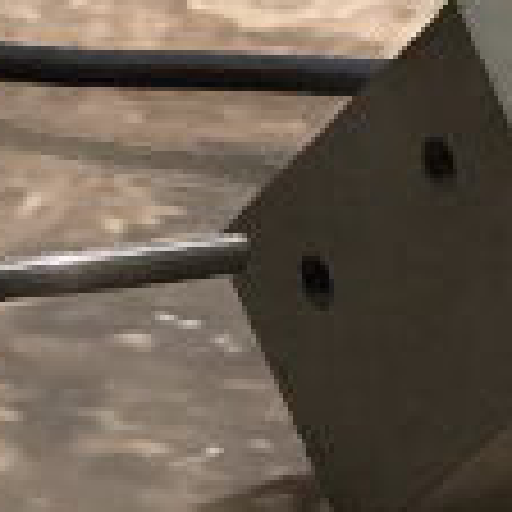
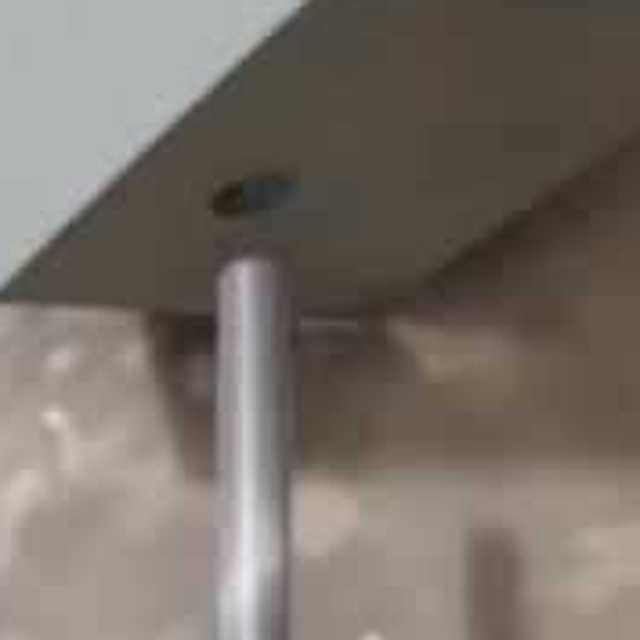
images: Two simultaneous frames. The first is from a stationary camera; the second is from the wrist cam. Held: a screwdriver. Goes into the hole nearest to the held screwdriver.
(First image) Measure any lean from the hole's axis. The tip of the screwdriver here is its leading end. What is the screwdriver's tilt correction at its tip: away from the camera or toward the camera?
The tip needs 10.2° away from the camera.
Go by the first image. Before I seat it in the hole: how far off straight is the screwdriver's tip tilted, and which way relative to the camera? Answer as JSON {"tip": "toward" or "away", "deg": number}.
{"tip": "toward", "deg": 10.2}
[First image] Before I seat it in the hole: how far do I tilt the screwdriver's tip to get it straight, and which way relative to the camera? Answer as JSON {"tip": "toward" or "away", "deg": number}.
{"tip": "away", "deg": 10.2}
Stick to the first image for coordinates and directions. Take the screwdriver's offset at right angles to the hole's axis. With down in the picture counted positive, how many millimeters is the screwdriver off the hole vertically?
-5.2 mm
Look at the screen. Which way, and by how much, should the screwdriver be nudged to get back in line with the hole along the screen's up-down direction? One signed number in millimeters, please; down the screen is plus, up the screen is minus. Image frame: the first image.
+5.2 mm
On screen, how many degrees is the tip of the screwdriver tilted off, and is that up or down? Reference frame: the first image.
9.6°, down
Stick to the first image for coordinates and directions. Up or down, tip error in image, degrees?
Down 9.6°
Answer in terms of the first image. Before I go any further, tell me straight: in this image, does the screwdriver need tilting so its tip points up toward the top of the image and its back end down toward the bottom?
Yes
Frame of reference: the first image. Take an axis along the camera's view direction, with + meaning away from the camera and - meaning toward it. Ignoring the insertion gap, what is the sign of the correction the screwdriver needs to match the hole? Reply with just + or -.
+
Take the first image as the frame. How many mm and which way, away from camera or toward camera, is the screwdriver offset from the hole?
1.6 mm toward the camera.
